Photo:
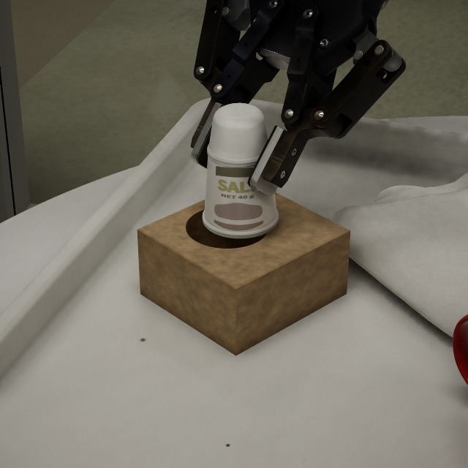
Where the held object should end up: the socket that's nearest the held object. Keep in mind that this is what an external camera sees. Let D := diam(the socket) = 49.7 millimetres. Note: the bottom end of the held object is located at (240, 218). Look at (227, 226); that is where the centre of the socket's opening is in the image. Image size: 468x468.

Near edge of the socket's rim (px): (227, 248)
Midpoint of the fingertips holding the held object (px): (229, 179)
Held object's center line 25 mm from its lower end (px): (239, 182)
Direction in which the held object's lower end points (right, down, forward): [0.02, 0.85, 0.53]
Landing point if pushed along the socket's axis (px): (240, 220)
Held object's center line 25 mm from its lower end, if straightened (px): (240, 182)

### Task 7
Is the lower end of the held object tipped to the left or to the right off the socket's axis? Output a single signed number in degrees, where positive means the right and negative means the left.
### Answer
1.2

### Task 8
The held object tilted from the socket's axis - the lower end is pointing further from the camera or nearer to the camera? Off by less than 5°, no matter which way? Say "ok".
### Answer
ok

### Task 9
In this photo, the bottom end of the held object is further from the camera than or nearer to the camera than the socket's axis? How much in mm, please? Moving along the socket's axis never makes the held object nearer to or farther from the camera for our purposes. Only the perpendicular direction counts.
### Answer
6.7 mm further

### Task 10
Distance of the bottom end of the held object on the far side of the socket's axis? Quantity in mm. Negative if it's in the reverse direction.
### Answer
6.7
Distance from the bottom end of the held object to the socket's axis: 10.3 mm
